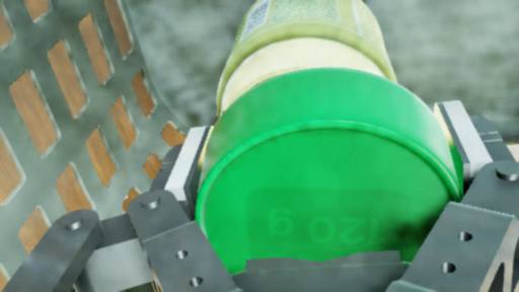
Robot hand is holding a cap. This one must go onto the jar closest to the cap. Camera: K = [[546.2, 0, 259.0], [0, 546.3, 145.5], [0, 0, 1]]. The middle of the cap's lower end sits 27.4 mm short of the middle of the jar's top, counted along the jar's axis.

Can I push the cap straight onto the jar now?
No. Shift the cap 5.7 mm left and 10.4 mm farther from the camera. Then slide it straight on.

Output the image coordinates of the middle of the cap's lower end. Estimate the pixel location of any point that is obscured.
(324, 174)

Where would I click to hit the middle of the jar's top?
(305, 148)

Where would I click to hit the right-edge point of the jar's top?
(399, 149)

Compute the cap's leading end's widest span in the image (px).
245 px

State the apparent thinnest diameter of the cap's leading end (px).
190 px

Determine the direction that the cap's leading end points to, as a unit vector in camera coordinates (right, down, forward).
[0.07, -0.59, 0.80]

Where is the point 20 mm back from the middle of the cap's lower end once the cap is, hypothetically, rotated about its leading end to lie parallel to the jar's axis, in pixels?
(325, 222)

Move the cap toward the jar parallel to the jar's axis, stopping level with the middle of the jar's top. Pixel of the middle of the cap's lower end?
(323, 122)
